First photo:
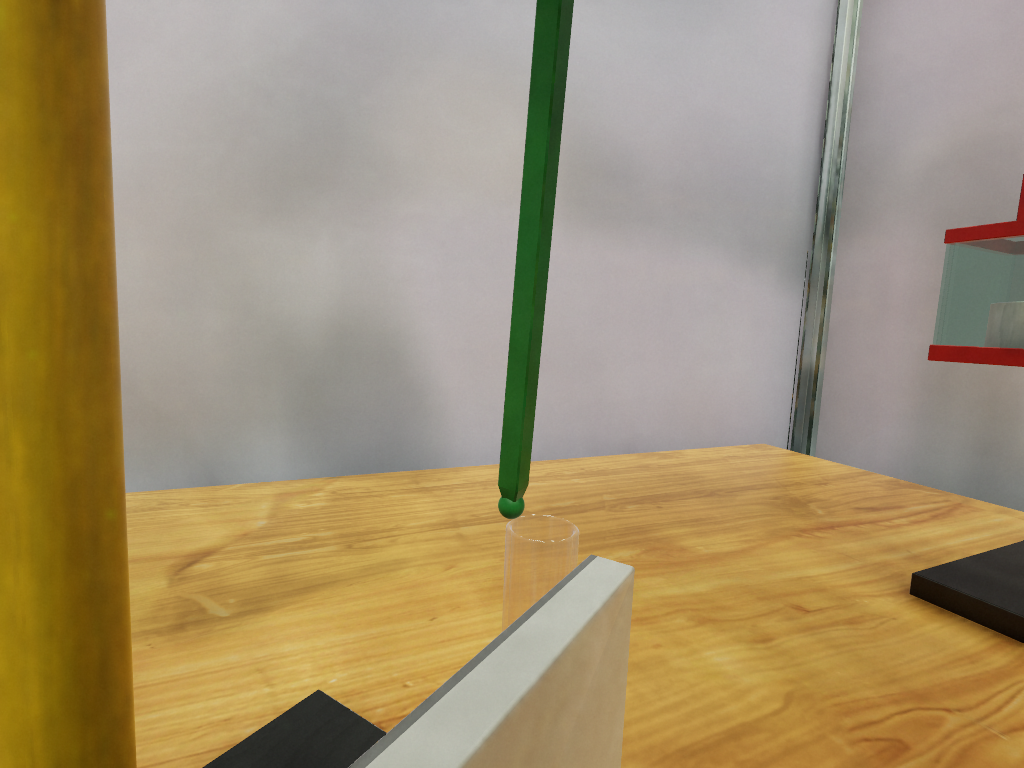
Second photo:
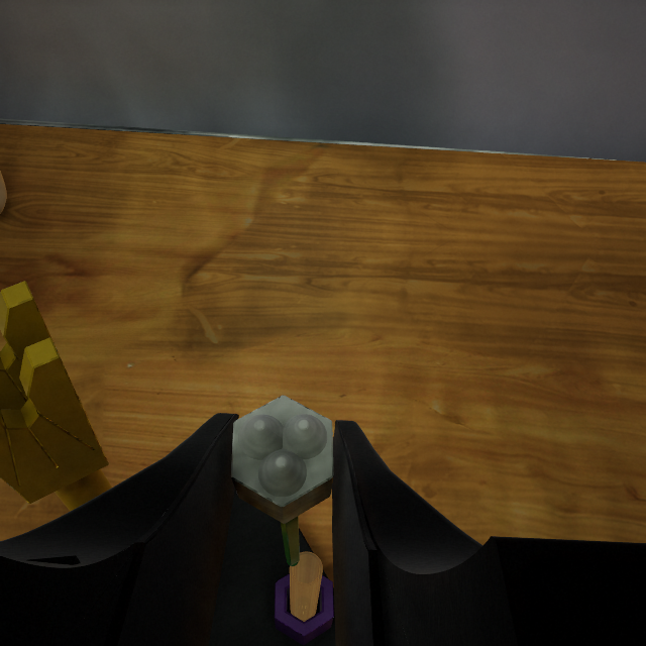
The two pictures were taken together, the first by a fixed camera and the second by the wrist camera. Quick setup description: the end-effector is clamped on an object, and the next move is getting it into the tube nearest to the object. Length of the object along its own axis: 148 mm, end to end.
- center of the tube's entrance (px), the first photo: [542, 527]
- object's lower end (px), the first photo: [510, 517]
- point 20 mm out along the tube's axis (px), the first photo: [548, 412]
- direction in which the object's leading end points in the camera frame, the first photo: [-0.08, 0.97, 0.21]
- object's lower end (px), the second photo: [292, 560]
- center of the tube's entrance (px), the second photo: [306, 568]
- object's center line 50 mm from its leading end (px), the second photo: [290, 536]
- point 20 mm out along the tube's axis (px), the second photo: [307, 553]
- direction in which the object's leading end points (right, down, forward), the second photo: [-0.03, 0.47, 0.88]
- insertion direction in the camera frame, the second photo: [-0.04, 0.56, 0.82]
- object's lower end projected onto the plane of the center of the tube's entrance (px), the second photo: [292, 561]
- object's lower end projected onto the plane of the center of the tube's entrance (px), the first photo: [509, 526]
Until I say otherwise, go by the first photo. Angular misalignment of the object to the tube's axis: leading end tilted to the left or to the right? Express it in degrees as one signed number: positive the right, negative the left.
-2.5
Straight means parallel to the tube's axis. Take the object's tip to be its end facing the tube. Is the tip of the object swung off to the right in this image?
No.
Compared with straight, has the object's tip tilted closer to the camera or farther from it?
Farther from the camera.
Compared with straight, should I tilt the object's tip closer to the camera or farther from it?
Closer to the camera.
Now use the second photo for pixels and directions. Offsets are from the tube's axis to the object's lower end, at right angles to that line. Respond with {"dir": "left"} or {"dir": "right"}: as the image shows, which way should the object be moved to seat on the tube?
{"dir": "right"}
